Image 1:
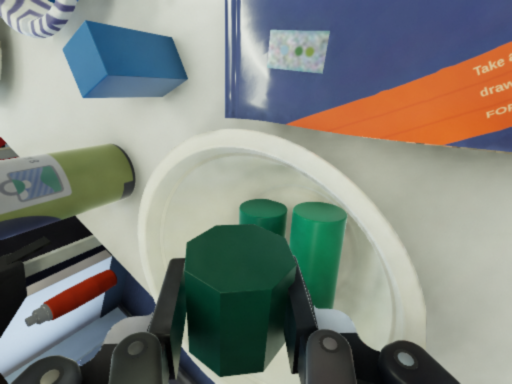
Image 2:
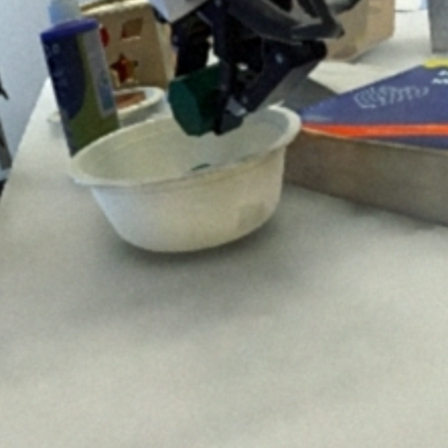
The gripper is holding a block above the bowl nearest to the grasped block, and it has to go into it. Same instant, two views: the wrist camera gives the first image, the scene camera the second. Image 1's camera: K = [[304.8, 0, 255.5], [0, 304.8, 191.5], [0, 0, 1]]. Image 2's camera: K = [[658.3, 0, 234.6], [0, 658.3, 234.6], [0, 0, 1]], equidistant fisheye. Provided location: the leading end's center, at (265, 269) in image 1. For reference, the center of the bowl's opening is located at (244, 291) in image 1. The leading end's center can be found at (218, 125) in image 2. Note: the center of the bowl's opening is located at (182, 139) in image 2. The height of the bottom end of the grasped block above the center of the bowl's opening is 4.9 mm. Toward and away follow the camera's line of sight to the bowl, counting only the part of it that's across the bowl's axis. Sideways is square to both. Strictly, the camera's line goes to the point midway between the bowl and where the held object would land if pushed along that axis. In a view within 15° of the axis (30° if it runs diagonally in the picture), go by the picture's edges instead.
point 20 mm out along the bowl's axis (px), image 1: (218, 315)
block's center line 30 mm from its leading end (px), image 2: (204, 81)
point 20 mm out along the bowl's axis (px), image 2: (176, 110)
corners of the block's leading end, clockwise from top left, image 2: (185, 135), (234, 113), (250, 114), (200, 137)
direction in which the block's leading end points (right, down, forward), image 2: [0.28, 0.88, 0.39]
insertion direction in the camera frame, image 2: [0.17, 0.90, 0.41]
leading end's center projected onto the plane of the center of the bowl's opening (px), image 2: (219, 132)
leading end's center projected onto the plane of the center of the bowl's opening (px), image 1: (271, 264)
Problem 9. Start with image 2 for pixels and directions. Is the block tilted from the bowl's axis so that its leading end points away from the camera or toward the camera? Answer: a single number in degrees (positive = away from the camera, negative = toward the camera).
-1
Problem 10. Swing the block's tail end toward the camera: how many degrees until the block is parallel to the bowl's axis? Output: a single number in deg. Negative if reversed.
1
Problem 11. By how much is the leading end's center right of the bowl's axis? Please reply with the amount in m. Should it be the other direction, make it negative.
0.025
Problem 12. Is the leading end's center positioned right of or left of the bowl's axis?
right
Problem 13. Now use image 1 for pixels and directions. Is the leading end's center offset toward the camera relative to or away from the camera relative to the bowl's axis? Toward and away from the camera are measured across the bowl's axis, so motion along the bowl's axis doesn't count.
toward
